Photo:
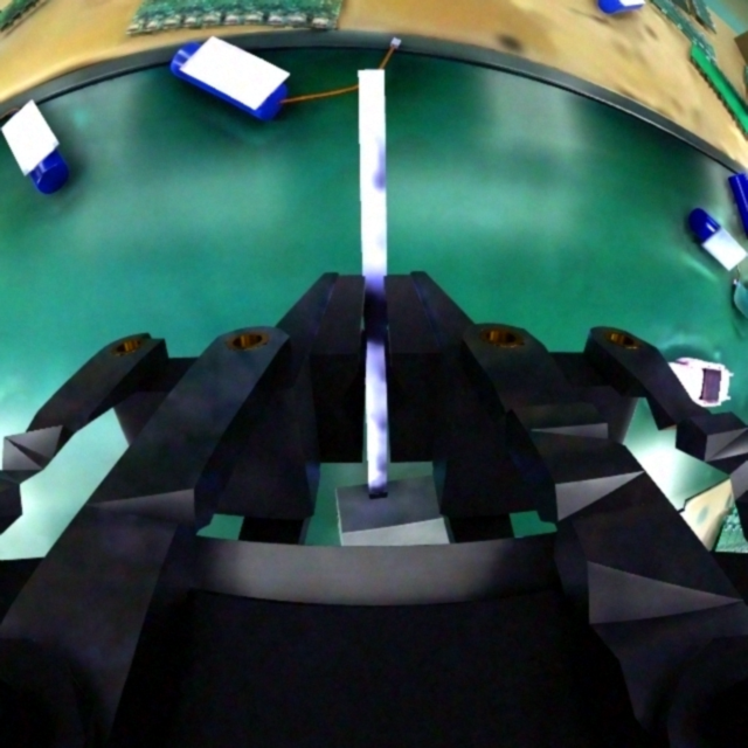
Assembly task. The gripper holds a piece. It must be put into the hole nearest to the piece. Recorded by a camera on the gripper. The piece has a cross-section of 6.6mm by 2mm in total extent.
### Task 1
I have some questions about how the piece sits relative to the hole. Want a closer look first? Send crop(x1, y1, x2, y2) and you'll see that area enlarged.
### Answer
crop(300, 410, 420, 530)
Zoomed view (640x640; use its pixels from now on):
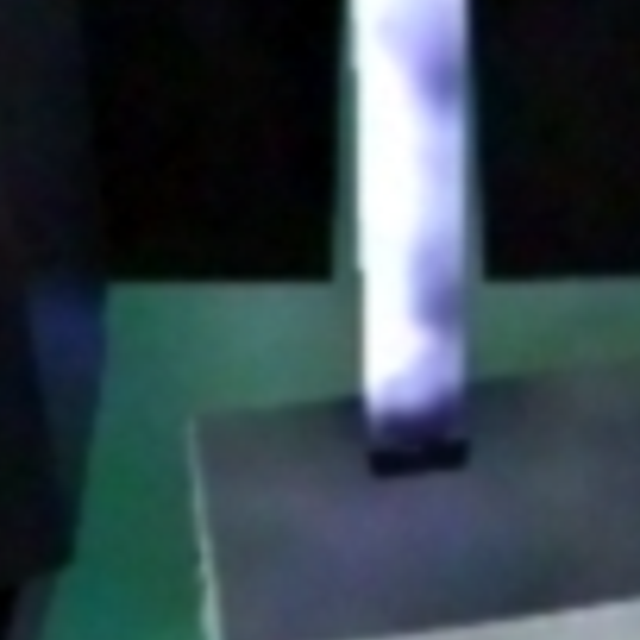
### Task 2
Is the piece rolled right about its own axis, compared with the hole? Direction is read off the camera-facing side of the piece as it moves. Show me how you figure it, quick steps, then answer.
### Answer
Across its leading end, its midline runs from [368, 426] to [460, 425]
Matched to the hole, that would run from [369, 432] to [460, 420]
So it's rolled about 10° left
Answer: no
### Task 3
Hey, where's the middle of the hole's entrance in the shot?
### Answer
[421, 459]
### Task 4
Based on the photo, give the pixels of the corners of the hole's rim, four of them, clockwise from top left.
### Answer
[367, 452], [468, 438], [476, 465], [373, 479]
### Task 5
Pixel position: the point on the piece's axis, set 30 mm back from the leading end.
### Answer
[410, 90]
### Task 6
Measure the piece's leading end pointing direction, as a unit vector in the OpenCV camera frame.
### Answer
[0.01, 0.89, 0.46]
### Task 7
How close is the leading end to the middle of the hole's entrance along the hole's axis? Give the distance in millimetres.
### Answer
1.6 mm
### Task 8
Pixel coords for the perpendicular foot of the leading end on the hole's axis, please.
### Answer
[421, 444]
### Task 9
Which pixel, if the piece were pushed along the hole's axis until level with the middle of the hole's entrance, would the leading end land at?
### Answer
[414, 441]
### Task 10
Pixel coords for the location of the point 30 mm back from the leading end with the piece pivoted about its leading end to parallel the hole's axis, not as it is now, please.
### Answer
[414, 91]
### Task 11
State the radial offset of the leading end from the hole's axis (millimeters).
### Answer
1.9 mm
